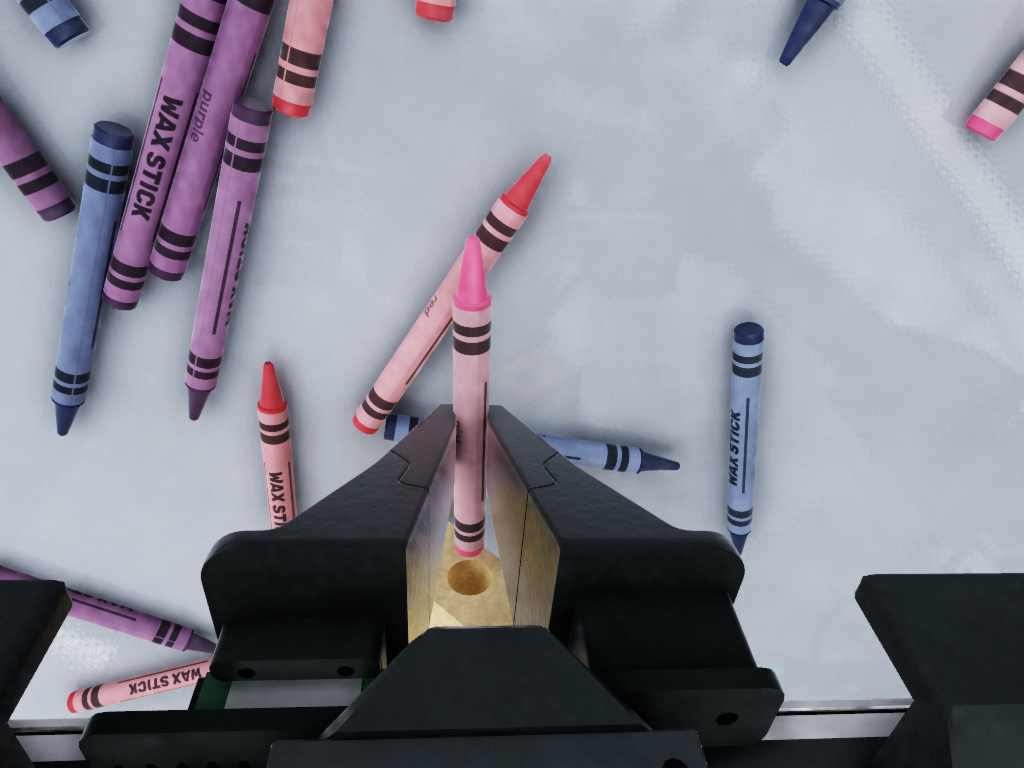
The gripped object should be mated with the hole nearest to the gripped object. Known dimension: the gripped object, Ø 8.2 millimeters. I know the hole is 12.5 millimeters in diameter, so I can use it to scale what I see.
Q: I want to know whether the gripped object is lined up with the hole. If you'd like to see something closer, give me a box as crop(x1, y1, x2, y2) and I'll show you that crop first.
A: crop(370, 450, 560, 640)
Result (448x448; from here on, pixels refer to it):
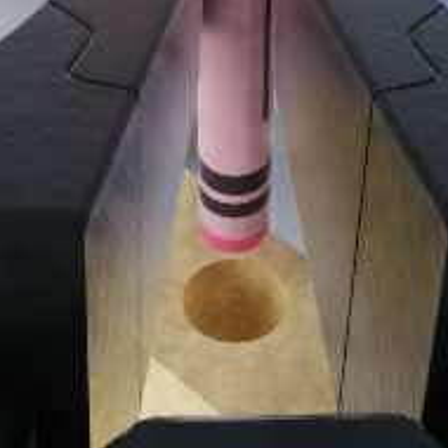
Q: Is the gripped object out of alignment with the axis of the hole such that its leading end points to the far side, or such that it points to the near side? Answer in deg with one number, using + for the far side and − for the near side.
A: +3
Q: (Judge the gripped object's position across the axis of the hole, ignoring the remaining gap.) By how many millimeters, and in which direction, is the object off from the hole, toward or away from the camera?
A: 4.6 mm away from the camera
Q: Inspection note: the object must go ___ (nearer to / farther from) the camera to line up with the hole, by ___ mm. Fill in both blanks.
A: Nearer to, 4.6 mm
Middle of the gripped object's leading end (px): (234, 228)
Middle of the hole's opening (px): (235, 299)
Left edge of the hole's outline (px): (181, 299)
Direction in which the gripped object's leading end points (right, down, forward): [-0.05, 0.80, 0.60]
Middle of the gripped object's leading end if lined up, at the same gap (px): (236, 258)
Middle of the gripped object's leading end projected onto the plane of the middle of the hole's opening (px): (233, 269)
